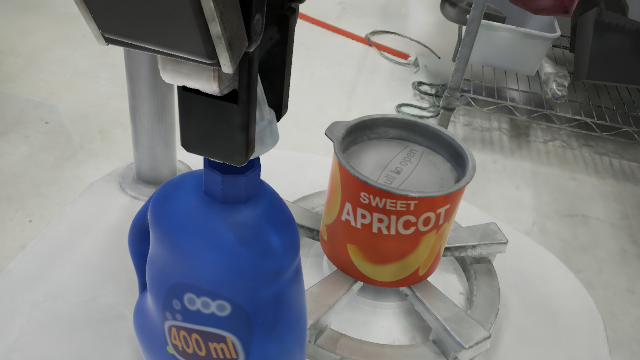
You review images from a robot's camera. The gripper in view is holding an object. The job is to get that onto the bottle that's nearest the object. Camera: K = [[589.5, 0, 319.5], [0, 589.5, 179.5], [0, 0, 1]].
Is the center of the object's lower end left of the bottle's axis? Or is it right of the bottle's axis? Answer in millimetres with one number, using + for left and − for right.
-2.8
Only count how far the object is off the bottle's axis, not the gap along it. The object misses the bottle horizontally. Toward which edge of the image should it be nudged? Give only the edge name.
left
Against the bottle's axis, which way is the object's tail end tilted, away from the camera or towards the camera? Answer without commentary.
Away
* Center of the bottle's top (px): (232, 159)
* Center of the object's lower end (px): (242, 144)
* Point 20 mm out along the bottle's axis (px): (234, 106)
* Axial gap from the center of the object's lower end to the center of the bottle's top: 6.2 mm
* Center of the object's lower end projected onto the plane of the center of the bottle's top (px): (241, 160)
